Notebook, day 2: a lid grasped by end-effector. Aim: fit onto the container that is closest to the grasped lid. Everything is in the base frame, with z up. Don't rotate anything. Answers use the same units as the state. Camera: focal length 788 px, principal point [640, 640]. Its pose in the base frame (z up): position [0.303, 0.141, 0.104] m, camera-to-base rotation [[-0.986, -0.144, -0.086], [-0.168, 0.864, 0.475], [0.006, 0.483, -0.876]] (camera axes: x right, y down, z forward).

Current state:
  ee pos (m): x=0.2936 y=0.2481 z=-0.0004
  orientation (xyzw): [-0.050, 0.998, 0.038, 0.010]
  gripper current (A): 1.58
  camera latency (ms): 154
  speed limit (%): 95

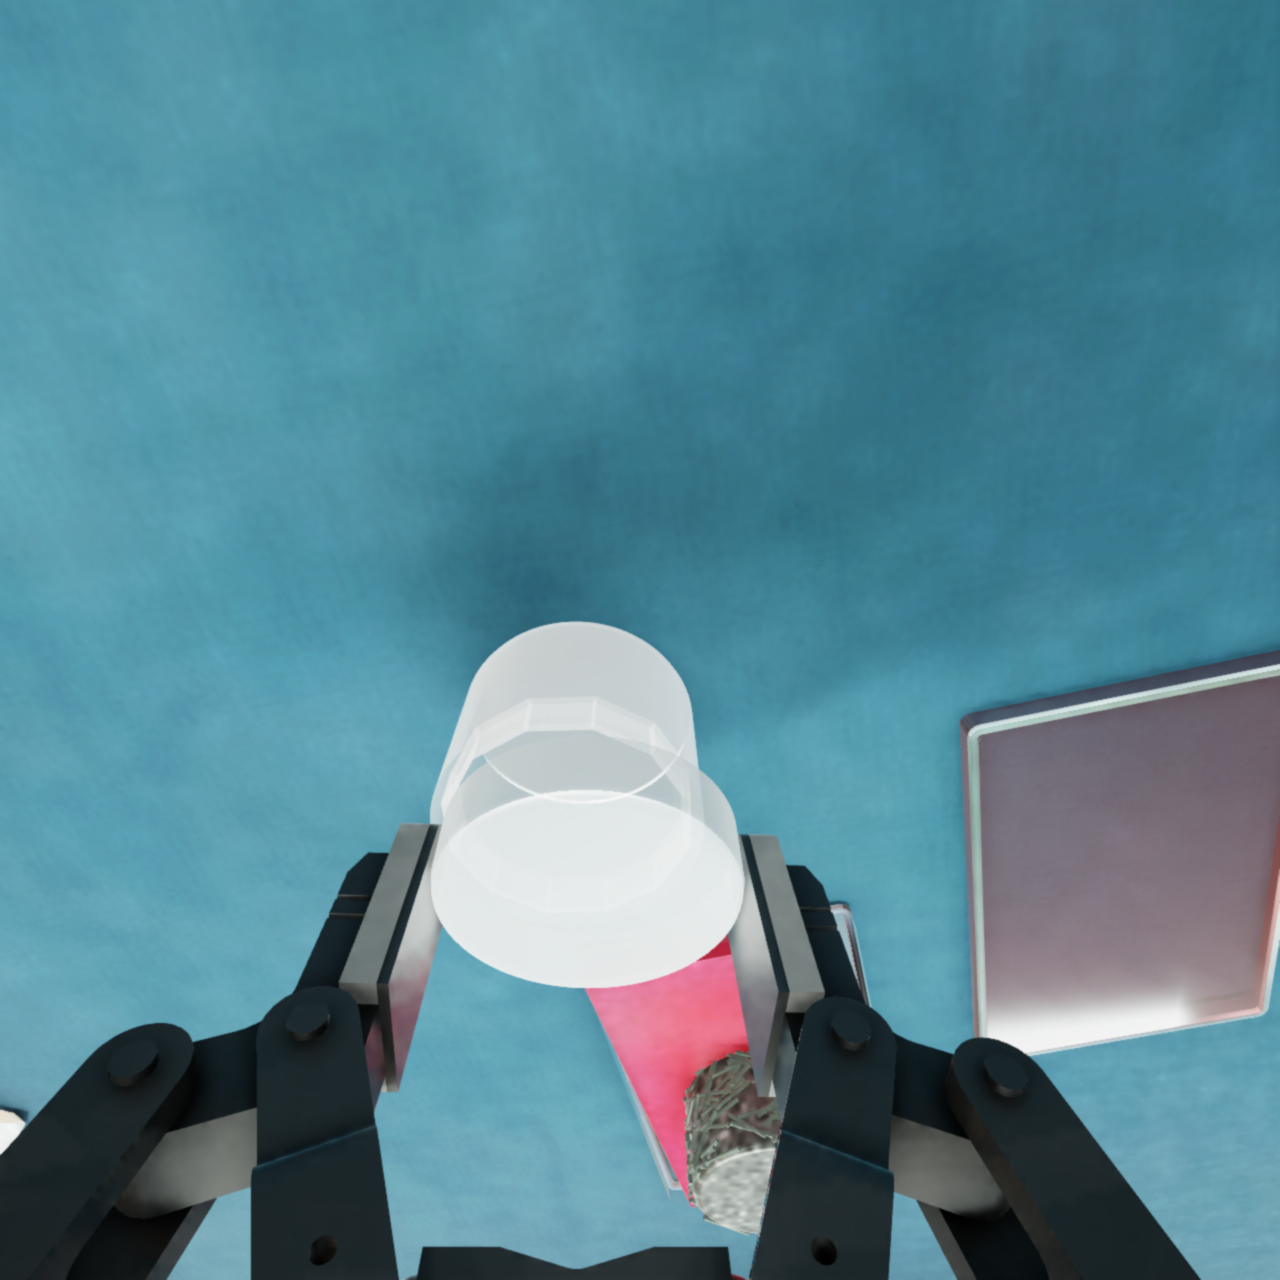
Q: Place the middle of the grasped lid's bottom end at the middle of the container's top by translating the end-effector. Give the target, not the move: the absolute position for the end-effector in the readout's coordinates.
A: x=0.2979 y=0.2483 z=-0.0052

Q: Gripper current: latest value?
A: 1.58 A

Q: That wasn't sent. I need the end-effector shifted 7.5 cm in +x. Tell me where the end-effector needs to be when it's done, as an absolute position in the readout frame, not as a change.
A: x=0.3686 y=0.2481 z=-0.0004
